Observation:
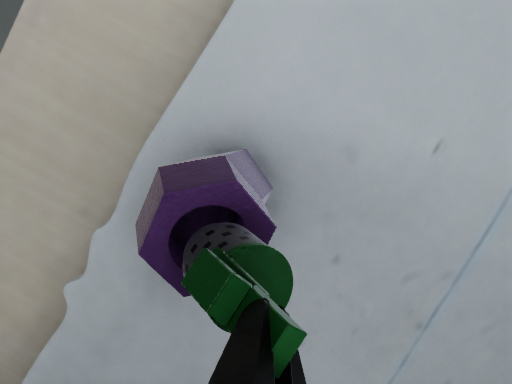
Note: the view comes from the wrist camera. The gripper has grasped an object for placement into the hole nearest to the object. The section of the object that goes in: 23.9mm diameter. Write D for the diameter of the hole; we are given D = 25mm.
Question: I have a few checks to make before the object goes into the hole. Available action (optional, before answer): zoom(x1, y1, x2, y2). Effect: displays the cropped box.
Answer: zoom(160, 124, 420, 384)
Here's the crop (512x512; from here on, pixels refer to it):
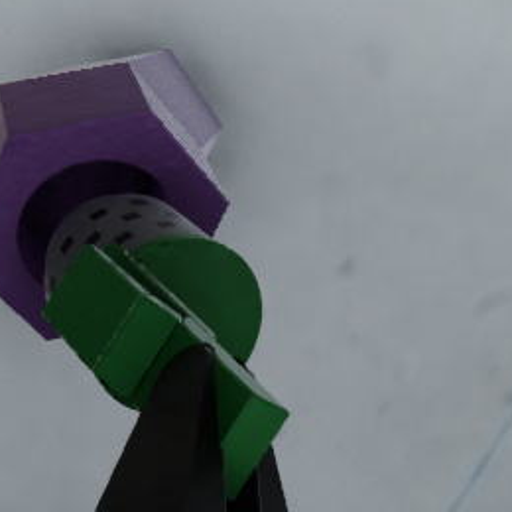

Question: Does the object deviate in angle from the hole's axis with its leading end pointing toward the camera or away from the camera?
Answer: Away

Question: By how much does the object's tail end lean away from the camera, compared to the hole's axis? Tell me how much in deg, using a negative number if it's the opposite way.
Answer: -7

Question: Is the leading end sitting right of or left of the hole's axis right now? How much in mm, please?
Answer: 0 mm

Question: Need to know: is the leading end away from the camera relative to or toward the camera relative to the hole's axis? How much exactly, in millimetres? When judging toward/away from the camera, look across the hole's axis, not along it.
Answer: Away, 2 mm

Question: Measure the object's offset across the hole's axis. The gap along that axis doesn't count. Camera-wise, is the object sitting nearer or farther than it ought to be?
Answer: farther

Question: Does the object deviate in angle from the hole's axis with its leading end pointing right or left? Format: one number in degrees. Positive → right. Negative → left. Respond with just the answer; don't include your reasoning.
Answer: -13

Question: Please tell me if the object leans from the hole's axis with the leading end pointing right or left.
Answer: Left

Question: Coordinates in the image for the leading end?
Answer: [108, 257]

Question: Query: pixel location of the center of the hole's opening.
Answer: [97, 231]

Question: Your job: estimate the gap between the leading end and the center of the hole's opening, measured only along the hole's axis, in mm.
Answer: 5 mm

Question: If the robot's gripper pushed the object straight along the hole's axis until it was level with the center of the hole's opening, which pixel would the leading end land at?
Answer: [103, 241]

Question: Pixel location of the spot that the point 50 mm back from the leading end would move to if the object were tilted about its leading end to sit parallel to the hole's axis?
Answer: [180, 483]
